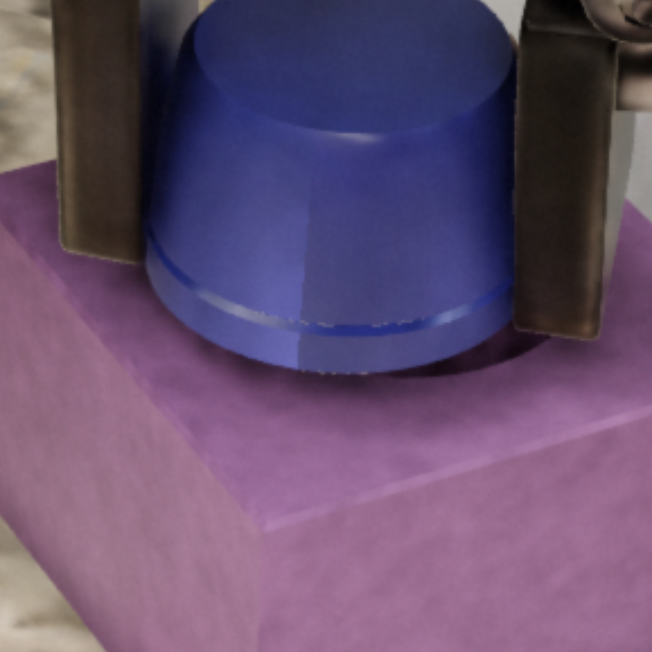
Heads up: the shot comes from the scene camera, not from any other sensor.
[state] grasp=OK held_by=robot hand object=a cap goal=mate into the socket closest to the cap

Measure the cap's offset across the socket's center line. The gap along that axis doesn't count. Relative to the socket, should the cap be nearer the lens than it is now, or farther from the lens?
Farther

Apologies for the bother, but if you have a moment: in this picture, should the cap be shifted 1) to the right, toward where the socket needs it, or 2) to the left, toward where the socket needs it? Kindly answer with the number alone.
1

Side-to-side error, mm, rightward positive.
-4.4 mm
